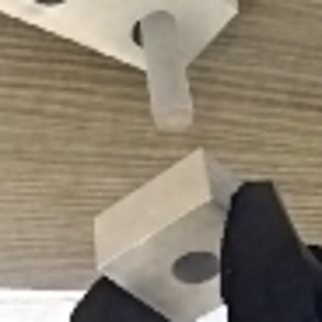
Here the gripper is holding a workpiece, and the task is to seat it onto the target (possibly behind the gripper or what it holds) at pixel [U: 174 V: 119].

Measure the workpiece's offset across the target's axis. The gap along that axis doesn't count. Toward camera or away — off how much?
9.4 mm away from the camera.
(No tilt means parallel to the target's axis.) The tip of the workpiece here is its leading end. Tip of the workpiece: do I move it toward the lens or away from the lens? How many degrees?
Toward the lens, 7°
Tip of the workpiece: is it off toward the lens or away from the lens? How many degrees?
Away from the lens, 7°
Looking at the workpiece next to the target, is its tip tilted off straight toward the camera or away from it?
Its tip is tilted off away from the camera.
